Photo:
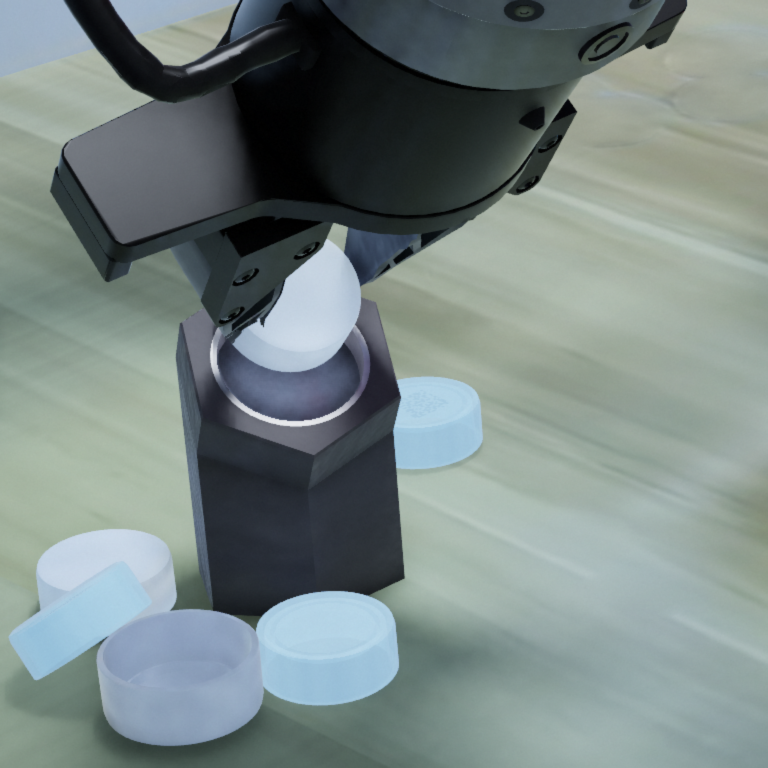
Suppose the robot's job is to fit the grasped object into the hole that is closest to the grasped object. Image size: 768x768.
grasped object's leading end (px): [283, 308]
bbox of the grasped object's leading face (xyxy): [216, 246, 349, 372]
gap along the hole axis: 5.1 mm
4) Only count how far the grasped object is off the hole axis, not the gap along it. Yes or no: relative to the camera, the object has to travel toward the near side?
Yes
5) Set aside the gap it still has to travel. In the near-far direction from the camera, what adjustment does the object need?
Move it nearer the camera.
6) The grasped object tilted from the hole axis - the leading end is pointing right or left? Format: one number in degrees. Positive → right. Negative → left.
-9
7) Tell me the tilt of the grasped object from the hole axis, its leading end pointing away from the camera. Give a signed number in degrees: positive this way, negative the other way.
10
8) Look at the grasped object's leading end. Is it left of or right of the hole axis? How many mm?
left, 3.7 mm
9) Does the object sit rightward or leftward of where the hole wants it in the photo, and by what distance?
Leftward, 3.7 mm
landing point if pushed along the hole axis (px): [281, 321]
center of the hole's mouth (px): [290, 358]
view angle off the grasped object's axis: 27°
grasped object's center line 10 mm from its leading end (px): [293, 292]
